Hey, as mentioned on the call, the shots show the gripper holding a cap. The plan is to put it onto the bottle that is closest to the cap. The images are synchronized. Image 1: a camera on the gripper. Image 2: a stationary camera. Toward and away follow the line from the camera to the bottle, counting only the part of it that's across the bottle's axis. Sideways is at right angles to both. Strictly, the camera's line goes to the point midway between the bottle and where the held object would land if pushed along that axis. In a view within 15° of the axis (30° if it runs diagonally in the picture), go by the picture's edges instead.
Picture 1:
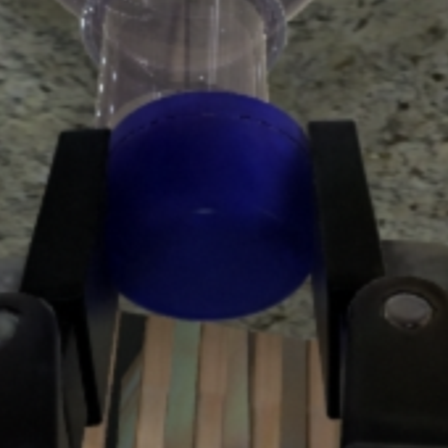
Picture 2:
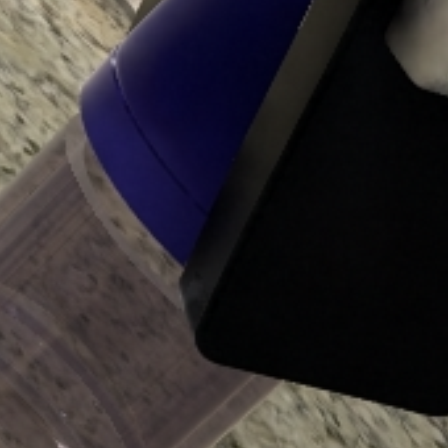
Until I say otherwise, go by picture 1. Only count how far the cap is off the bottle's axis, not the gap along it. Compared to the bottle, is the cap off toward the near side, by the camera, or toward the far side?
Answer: Toward the far side, 2.7 mm.
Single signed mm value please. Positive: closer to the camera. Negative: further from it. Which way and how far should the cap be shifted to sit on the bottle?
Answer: 2.7
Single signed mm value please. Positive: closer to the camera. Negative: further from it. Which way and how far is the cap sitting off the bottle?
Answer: -2.7
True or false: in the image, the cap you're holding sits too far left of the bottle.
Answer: False
